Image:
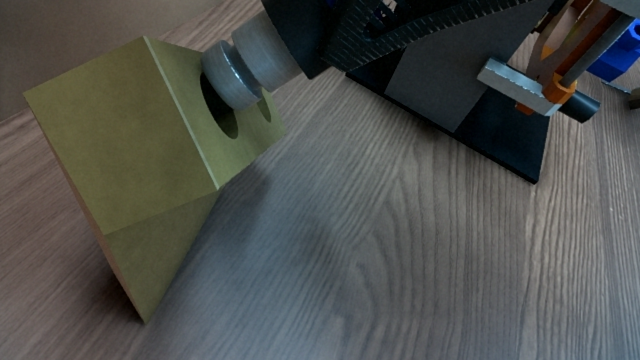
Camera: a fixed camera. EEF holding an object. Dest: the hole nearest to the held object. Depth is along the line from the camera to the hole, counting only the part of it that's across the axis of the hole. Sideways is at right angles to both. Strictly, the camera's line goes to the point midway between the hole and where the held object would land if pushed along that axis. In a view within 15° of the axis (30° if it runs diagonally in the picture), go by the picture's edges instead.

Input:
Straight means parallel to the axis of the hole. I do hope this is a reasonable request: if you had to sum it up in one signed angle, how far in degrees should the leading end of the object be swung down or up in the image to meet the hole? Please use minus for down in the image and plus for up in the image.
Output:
+9°
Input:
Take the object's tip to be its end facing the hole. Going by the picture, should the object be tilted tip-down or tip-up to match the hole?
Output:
tip-up
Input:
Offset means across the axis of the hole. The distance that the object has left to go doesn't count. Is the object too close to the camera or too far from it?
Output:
Too far
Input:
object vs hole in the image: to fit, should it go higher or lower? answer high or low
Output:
low
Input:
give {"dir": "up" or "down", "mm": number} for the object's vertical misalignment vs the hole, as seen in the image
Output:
{"dir": "up", "mm": 7}
